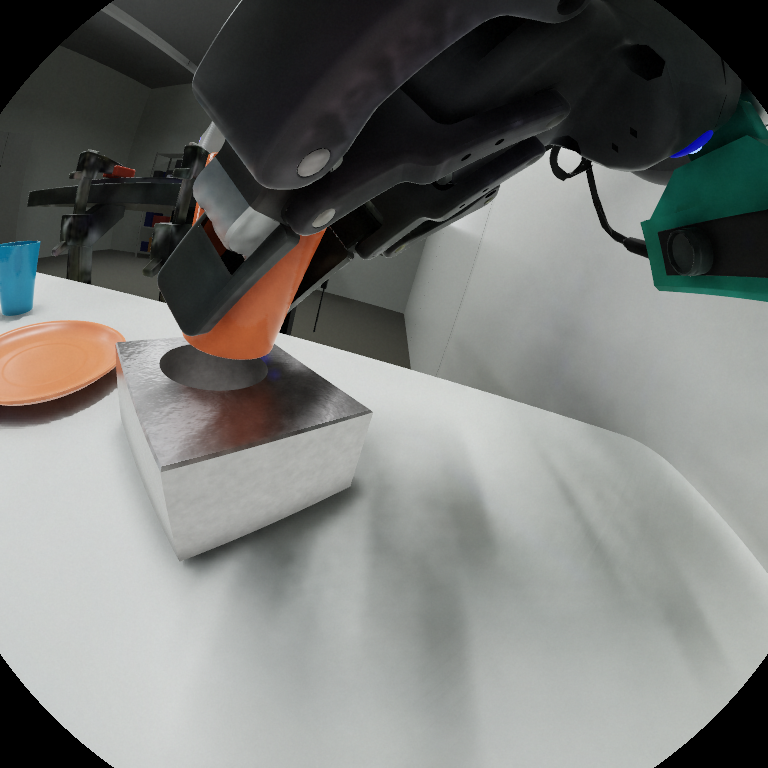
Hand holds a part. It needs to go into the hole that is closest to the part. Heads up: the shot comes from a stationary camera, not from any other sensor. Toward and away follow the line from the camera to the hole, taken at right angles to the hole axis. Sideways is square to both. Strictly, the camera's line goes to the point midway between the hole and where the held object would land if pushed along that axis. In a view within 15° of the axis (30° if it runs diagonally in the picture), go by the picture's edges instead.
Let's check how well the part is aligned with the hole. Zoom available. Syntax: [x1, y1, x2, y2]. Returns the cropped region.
[80, 240, 300, 460]
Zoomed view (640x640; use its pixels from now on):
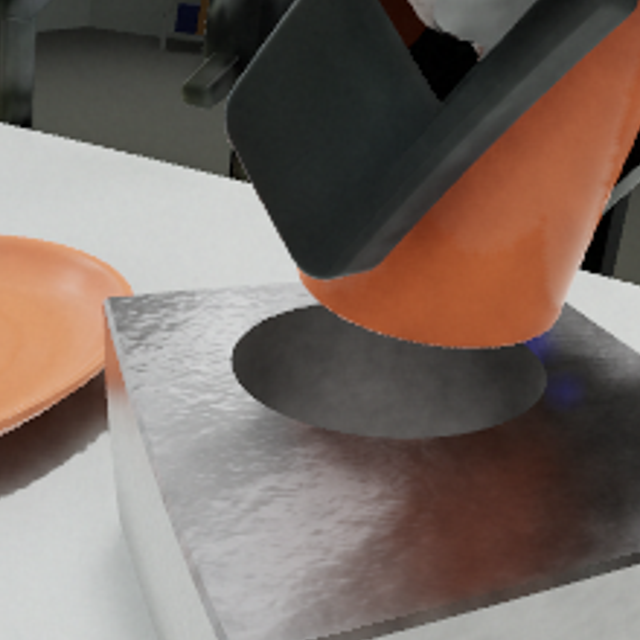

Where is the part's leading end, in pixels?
[428, 286]

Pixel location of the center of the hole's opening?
[389, 359]

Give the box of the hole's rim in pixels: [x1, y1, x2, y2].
[230, 300, 546, 438]

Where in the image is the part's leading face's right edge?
[558, 309]

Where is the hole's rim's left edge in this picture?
[234, 346]

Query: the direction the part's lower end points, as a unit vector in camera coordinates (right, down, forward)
[-0.37, 0.85, 0.37]

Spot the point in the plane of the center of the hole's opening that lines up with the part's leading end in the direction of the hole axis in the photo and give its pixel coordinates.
[420, 361]

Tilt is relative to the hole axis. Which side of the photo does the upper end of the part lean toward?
The right.

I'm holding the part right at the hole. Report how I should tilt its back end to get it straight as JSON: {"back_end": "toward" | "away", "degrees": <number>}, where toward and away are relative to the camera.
{"back_end": "away", "degrees": 4}

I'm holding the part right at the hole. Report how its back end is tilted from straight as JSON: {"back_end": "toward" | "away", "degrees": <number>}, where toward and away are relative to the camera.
{"back_end": "toward", "degrees": 4}
